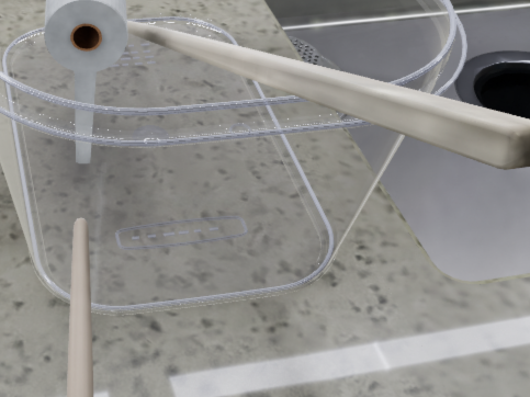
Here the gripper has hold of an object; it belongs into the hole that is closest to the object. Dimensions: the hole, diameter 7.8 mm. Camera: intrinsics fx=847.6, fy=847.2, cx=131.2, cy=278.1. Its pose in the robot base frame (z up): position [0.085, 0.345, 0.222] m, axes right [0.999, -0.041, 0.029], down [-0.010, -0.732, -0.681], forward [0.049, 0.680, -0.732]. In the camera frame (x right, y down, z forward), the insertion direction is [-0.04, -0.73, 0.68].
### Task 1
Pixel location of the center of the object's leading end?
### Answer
[80, 220]

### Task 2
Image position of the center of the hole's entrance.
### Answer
[86, 37]

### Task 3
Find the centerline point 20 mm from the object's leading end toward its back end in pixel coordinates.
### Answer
[80, 281]

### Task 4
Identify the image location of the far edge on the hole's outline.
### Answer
[86, 49]

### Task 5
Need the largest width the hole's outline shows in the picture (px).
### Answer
26

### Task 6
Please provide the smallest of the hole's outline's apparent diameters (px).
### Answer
23

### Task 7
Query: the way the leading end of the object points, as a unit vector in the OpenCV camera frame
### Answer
[-0.04, -0.72, 0.69]

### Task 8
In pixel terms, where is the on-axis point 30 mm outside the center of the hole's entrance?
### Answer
[86, 96]

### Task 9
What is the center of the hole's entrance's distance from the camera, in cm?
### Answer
26.4 cm

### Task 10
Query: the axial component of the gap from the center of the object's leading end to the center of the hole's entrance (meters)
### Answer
0.0774

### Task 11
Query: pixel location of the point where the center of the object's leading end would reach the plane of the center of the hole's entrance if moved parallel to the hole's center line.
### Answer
[80, 44]

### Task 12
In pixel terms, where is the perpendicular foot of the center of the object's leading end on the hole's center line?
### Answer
[87, 213]

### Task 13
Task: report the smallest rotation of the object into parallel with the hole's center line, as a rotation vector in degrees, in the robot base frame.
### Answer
[1, 0, 0]

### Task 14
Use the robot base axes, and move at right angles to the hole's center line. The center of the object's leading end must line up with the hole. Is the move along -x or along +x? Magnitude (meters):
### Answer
0.0016 m +x

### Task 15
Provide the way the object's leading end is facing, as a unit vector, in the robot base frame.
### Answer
[0.00, 1.00, -0.01]

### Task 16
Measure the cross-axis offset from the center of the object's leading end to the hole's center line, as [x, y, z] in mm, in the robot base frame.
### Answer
[1.6, 0.0, 2.2]

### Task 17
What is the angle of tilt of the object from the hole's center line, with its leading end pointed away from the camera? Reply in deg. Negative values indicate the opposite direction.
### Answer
1

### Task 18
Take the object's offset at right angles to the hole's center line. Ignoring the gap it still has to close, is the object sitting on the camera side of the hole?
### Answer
No

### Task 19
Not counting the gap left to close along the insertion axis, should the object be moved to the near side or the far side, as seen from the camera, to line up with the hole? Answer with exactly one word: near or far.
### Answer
near
